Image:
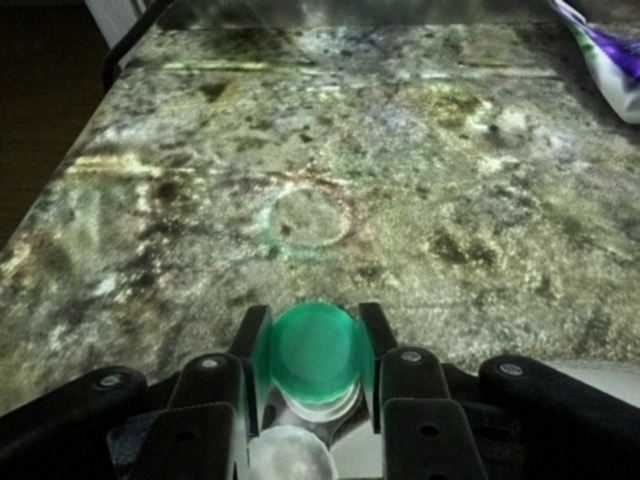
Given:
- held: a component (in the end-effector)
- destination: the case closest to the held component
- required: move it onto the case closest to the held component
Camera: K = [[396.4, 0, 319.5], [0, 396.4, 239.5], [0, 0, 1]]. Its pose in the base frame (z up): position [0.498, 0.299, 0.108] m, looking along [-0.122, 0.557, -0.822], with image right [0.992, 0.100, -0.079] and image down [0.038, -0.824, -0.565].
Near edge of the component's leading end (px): (328,403)
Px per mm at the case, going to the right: 3.0
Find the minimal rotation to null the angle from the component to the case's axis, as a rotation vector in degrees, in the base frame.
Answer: [-3, -6, 0]
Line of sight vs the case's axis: 16 degrees
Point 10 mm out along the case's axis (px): (316,365)
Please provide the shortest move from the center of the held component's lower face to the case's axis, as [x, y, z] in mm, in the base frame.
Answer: [1.7, -5.6, 0.0]
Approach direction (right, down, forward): [0.08, 0.56, 0.82]
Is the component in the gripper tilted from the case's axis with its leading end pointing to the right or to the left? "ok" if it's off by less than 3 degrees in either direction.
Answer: Left
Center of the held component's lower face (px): (314,353)
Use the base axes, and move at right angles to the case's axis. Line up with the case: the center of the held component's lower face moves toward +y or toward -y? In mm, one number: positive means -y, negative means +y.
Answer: 5.6
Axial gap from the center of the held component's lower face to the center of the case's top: 4.1 mm
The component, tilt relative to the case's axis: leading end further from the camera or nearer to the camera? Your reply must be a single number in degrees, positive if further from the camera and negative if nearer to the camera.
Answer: 5
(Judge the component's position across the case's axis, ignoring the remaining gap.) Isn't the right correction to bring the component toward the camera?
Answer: Yes
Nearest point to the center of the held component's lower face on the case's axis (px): (317,370)
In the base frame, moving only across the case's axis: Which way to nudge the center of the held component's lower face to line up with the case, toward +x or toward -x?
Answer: +x
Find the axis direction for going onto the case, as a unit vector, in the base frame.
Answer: [0.00, 0.00, -1.00]
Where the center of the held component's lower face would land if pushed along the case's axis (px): (315,357)
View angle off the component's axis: 15 degrees
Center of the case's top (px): (318,374)
